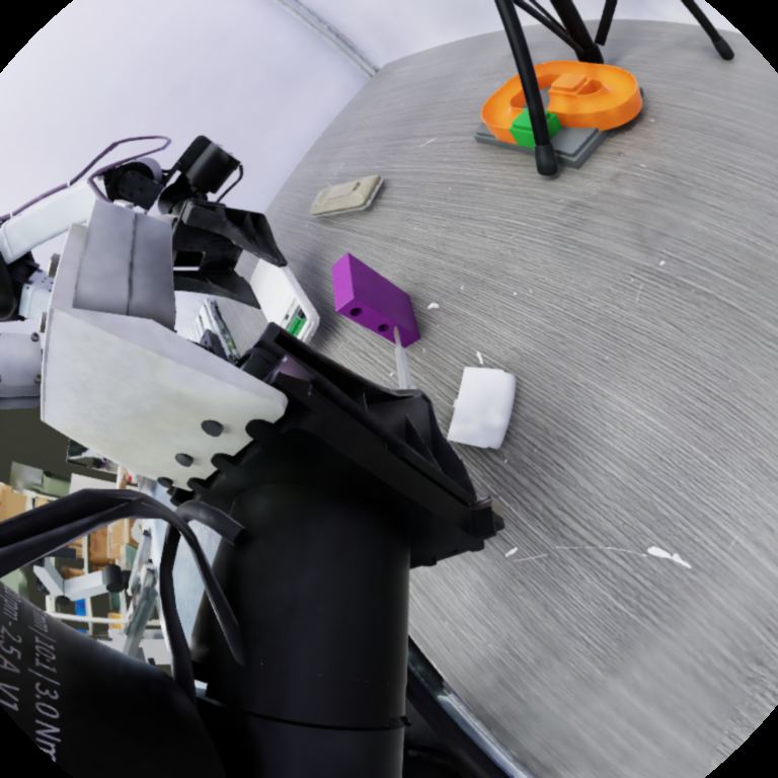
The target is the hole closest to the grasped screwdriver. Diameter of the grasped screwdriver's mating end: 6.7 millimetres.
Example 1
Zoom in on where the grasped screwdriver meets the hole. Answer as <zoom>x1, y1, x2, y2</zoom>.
<zoom>340, 260, 450, 370</zoom>
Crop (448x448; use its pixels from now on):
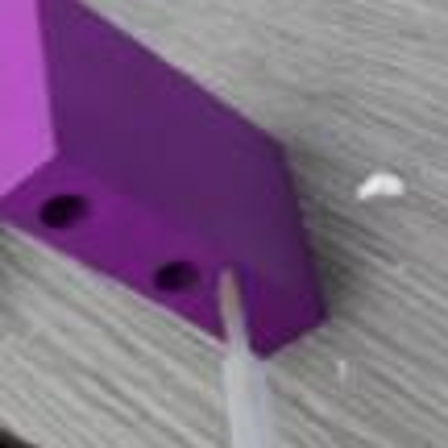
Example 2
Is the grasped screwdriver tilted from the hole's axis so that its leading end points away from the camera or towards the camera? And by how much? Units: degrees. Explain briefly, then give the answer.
If it were straight, the grasped screwdriver would be seen about 53° from end-on
It's seen about 40° from end-on
Its rear end leans 53 - 40 = 13° towards the camera, so its leading end points away from the camera
So: away, 13°
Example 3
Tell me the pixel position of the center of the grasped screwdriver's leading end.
(224, 273)
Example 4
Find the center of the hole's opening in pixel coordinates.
(178, 276)
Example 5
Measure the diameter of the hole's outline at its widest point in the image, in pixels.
49 px
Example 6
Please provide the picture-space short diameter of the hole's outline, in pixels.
30 px
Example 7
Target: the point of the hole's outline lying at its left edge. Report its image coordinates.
(153, 281)
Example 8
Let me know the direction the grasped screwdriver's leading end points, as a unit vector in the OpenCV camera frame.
[-0.11, -0.76, 0.64]
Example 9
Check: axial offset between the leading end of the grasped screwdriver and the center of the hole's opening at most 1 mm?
yes
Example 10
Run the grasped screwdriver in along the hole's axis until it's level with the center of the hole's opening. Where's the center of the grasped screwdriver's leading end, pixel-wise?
(223, 269)
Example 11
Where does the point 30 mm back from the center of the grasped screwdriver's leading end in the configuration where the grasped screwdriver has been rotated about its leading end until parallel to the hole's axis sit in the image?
(255, 417)
